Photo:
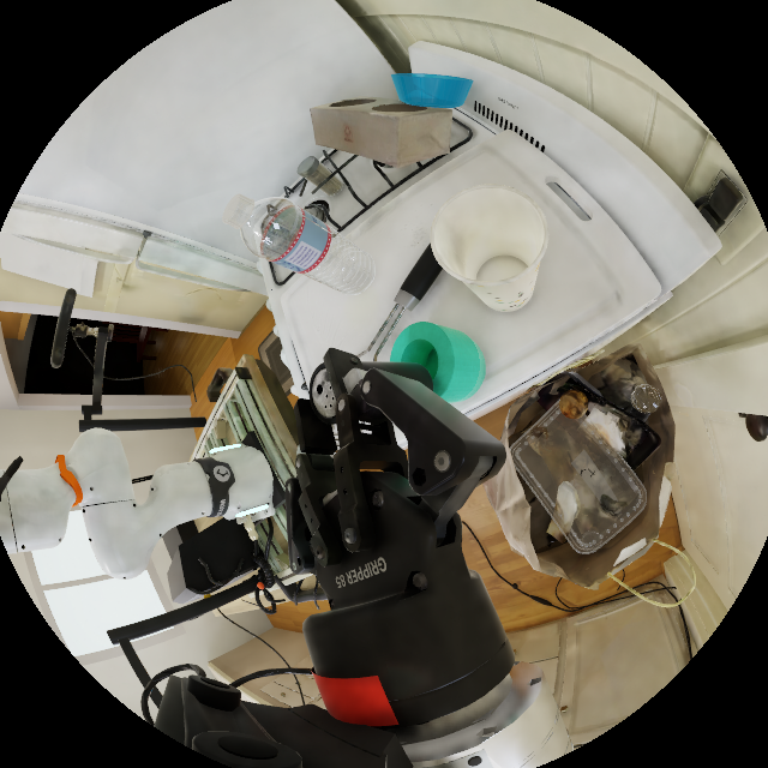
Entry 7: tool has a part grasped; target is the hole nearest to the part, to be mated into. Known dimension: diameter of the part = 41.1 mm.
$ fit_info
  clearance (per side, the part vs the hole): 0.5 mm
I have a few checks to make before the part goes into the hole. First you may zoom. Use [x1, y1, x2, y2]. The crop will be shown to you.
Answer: [270, 270, 470, 470]
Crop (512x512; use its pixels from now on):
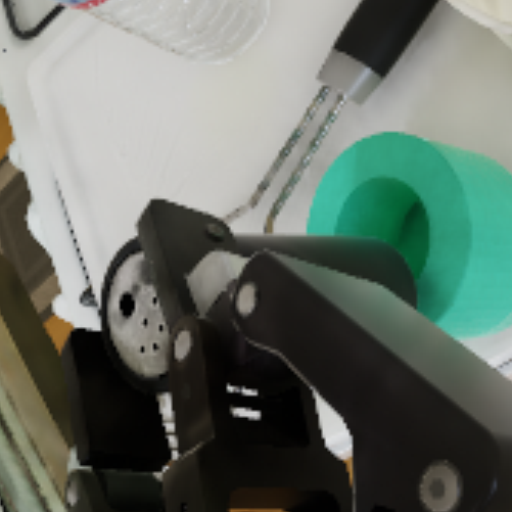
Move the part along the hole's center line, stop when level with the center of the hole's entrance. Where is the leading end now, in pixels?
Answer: (378, 297)
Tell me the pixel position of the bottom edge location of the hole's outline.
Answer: (377, 301)
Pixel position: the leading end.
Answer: (365, 298)
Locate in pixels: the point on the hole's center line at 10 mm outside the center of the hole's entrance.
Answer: (359, 237)
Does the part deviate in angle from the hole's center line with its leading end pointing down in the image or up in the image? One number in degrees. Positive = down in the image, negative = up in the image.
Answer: -2
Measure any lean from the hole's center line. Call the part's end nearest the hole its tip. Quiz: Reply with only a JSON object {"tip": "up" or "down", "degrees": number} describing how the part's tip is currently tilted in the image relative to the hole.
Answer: {"tip": "up", "degrees": 2}
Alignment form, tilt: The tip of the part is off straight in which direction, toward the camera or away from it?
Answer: The tip is off straight by 8° away from the camera.
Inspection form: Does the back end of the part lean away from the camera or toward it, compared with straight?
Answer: The back end leans 8° toward the camera.
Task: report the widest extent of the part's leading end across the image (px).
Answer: 123
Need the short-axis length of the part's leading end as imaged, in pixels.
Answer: 102
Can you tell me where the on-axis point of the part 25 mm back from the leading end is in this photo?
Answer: (320, 301)
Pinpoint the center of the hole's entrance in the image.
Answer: (379, 238)
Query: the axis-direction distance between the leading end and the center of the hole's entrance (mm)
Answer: 6
